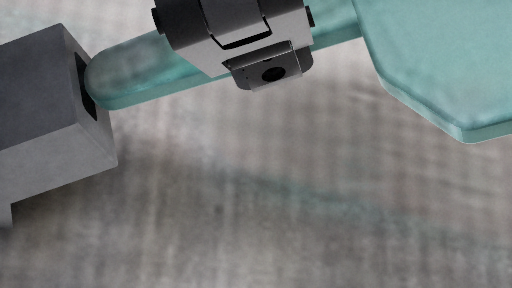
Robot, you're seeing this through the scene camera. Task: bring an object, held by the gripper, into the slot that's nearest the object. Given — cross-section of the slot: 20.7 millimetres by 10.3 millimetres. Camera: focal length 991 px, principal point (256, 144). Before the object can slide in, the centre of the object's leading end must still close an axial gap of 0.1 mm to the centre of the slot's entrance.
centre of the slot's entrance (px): (85, 86)
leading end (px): (88, 88)
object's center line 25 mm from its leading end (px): (168, 60)
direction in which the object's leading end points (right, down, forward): [-0.94, 0.31, 0.14]
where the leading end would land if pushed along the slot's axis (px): (88, 88)
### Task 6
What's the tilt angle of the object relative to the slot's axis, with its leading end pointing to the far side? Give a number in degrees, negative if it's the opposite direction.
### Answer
0
